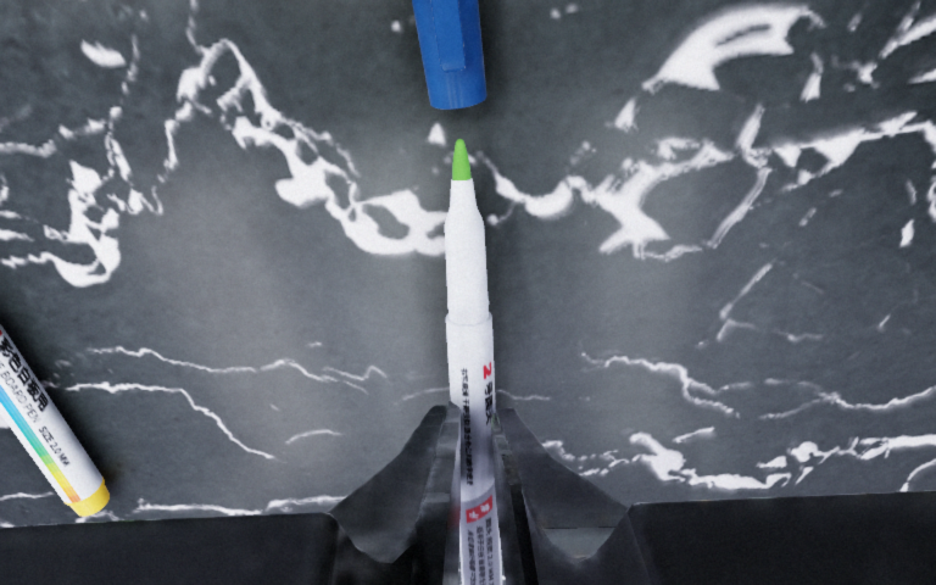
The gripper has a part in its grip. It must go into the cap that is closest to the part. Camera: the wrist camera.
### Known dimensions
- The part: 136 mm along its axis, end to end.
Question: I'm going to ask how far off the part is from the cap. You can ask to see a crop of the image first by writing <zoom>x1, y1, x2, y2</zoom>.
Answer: <zoom>360, 20, 570, 230</zoom>
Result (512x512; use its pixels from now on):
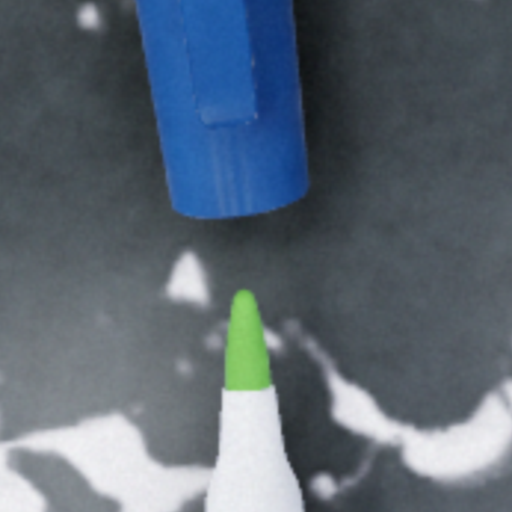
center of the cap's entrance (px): (240, 196)
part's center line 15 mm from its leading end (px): (253, 475)
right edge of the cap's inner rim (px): (300, 187)
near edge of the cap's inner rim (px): (243, 213)
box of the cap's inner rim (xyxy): [181, 178, 299, 215]
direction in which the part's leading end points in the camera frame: [-0.05, -0.92, -0.38]
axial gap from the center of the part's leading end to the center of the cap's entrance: 6 mm
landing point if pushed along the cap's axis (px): (232, 210)
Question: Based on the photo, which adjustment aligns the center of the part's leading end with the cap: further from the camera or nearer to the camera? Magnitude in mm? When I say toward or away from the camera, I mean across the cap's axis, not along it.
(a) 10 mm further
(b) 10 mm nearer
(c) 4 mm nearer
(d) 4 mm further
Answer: d
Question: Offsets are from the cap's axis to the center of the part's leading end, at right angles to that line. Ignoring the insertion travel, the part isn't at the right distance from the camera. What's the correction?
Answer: Move it farther from the camera.
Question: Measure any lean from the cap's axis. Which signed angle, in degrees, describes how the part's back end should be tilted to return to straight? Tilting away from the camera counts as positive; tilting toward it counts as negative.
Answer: +10.3°
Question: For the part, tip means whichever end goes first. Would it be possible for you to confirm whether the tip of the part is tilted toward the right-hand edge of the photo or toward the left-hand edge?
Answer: It is tilted toward the right-hand edge.
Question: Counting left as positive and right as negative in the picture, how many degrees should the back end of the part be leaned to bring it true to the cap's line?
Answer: -5.1°
